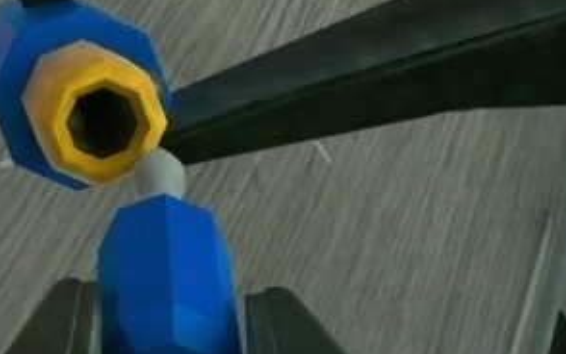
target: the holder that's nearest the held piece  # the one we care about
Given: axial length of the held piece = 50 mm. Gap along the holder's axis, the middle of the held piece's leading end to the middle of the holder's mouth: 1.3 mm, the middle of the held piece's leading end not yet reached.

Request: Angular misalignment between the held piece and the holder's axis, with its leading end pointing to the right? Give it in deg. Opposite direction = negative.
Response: 7
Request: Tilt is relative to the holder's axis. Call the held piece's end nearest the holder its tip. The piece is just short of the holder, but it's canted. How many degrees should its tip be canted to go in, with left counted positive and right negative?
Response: +7°
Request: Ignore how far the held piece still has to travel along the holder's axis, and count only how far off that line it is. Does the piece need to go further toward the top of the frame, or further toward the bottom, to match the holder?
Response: Further toward the top
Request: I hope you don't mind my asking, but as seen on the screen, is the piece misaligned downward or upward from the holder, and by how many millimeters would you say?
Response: Downward, 3 mm
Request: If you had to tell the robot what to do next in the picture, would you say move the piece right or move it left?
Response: I'd say move it left.
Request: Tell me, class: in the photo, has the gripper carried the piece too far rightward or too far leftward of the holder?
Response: It has carried it too far rightward.
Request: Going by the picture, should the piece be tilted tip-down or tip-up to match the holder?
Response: tip-down
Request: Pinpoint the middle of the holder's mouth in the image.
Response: (104, 124)
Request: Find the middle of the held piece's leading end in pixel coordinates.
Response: (156, 155)
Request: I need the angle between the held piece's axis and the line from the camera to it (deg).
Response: 25 deg
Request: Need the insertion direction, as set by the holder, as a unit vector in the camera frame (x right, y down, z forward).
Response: [-0.07, -0.05, 1.00]
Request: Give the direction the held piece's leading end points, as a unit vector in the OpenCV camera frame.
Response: [0.05, -0.28, 0.96]
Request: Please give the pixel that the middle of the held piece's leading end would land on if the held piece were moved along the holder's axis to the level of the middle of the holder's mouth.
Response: (154, 152)
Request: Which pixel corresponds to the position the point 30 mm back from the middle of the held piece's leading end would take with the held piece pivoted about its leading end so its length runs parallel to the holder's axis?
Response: (222, 243)
